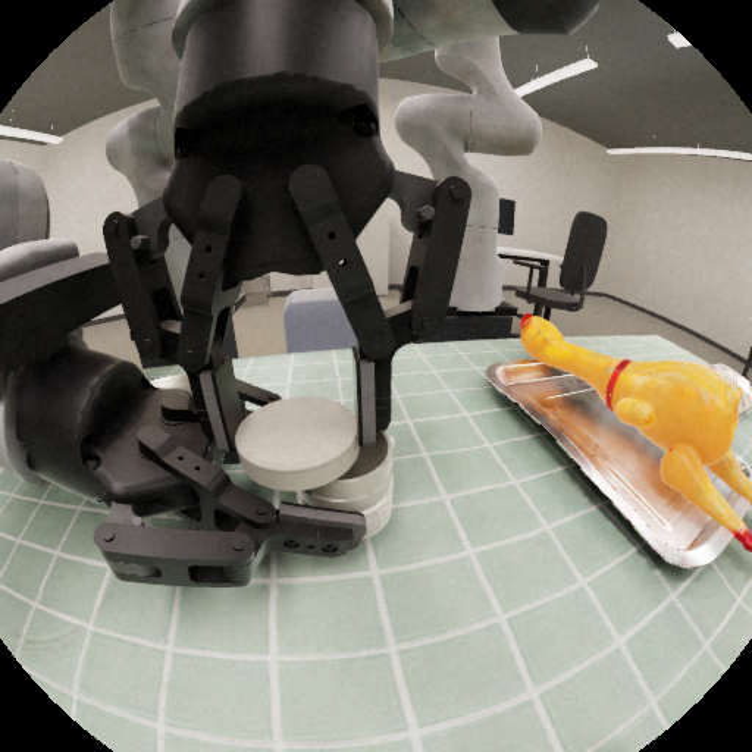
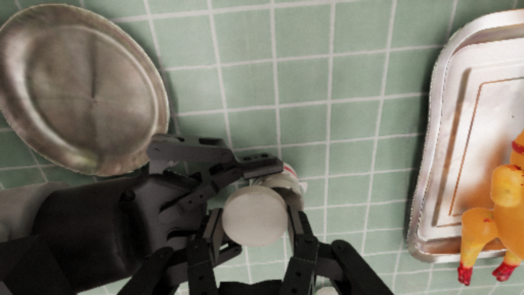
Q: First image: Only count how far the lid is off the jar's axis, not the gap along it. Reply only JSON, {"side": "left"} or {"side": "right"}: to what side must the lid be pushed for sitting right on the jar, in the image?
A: {"side": "right"}
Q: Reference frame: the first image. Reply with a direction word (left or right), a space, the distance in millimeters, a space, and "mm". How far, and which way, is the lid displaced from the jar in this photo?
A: left 18.7 mm
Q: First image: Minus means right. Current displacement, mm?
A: 18.7 mm
